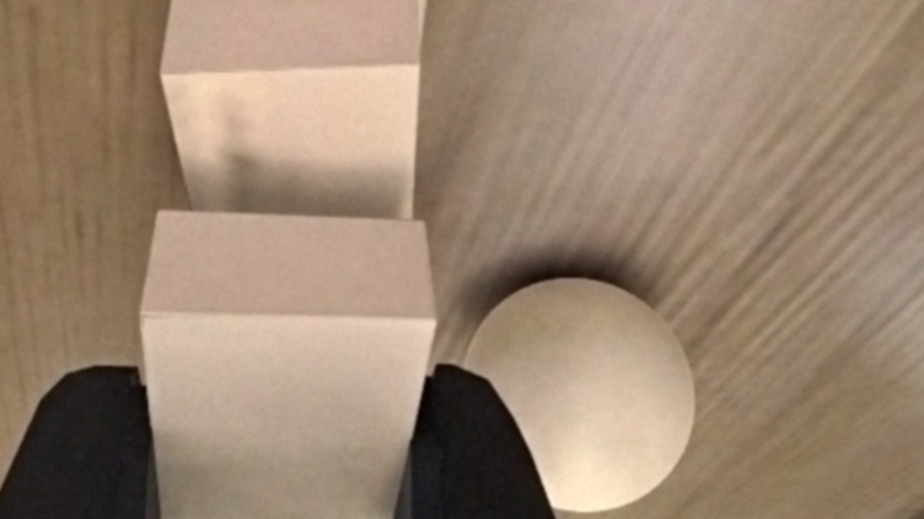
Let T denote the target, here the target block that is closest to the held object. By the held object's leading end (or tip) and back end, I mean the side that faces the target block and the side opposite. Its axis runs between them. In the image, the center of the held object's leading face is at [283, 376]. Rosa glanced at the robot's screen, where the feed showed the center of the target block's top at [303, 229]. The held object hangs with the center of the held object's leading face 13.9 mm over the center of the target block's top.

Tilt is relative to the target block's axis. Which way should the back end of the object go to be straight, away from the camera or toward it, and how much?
Away from the camera, 8 degrees.
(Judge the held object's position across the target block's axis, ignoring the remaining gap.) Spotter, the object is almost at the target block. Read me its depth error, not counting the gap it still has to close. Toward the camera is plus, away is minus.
-13 mm
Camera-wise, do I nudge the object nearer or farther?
nearer
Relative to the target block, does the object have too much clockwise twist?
Yes.
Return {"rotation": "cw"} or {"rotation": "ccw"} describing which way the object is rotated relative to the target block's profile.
{"rotation": "cw"}
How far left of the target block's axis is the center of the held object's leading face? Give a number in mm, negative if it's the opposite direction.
3
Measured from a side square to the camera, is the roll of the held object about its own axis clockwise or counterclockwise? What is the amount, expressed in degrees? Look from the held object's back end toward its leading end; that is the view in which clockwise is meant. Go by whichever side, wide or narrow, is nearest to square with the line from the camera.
1 degree clockwise
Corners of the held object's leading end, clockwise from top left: [157, 208], [425, 216], [374, 499], [177, 495]
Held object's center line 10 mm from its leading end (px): [281, 445]
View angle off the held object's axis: 55 degrees
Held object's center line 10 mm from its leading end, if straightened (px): [282, 451]
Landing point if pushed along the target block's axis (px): [283, 284]
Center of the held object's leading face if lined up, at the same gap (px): [304, 325]
